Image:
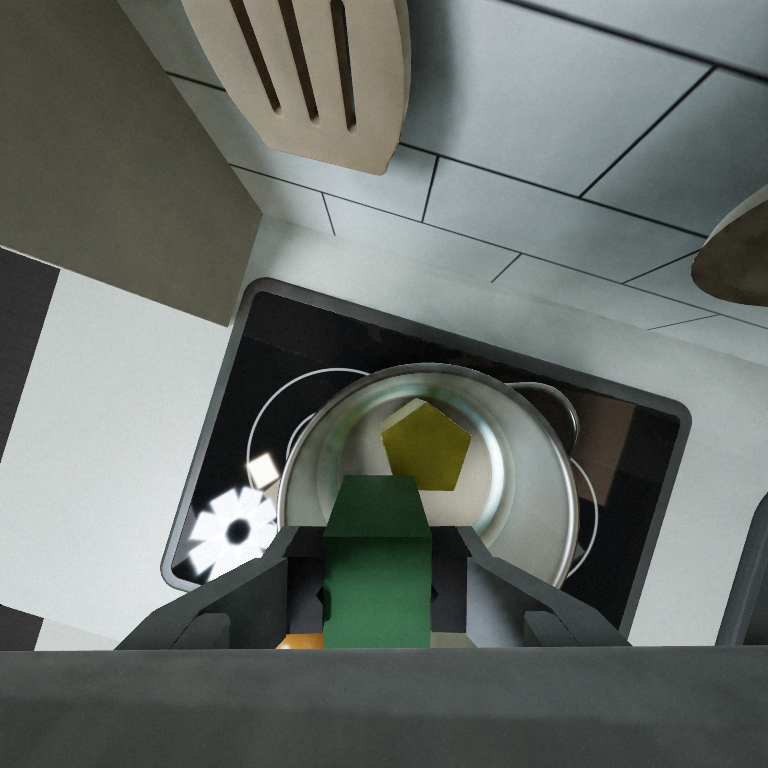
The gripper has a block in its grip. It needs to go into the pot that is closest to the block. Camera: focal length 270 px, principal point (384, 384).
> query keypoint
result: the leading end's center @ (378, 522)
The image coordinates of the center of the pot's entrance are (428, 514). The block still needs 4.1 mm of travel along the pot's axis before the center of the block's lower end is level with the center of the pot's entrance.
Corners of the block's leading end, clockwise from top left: (344, 474), (413, 475), (412, 570), (344, 569)
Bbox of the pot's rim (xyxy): [283, 370, 572, 659]
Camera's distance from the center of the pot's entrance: 12.0 cm
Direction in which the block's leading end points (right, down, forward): [-0.01, -0.06, 1.00]
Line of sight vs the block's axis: 30.4 degrees
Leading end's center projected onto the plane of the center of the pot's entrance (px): (379, 517)
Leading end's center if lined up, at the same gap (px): (430, 520)
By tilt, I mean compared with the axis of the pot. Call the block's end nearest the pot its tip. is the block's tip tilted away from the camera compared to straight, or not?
no
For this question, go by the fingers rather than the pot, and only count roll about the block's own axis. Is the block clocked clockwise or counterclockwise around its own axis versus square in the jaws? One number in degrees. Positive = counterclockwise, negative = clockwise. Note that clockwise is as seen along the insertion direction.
0.3
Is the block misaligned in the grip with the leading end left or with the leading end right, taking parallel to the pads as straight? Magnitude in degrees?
Right, 0.8 degrees
